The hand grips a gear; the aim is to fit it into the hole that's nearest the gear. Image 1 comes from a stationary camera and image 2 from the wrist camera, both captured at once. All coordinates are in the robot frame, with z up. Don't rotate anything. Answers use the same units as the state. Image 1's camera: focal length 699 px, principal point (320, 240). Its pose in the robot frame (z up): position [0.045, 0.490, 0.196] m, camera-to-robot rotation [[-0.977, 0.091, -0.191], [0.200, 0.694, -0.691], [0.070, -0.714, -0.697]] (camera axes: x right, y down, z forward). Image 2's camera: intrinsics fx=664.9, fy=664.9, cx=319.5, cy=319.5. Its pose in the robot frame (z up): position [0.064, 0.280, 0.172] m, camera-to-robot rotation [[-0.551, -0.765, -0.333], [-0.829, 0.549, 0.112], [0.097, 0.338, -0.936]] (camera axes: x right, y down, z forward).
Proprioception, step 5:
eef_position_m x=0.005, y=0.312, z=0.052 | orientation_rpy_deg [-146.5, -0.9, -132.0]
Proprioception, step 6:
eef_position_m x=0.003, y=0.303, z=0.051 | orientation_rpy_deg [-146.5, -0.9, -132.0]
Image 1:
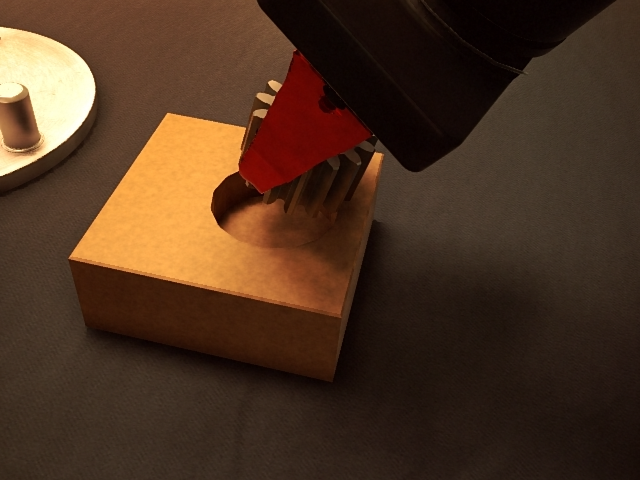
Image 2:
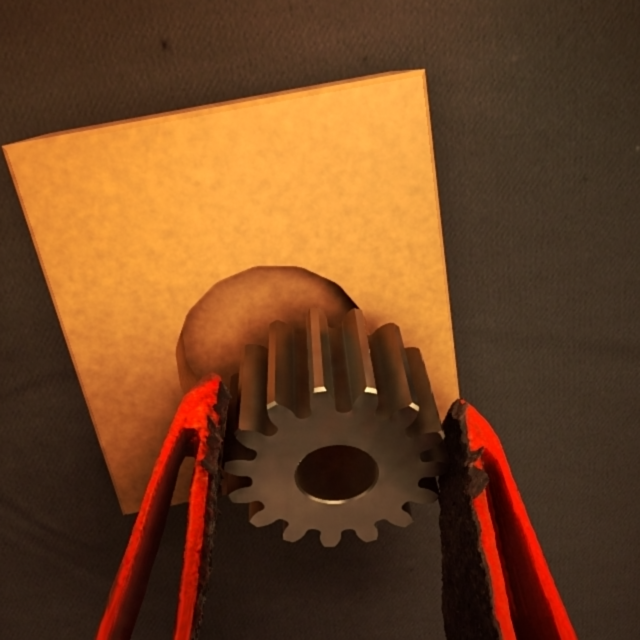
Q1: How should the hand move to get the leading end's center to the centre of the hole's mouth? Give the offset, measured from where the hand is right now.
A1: x=0.009, y=0.007, z=-0.008

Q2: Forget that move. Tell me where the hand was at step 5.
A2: x=0.005, y=0.312, z=0.052

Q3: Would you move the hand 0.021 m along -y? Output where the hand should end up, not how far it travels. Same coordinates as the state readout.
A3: x=0.003, y=0.282, z=0.051
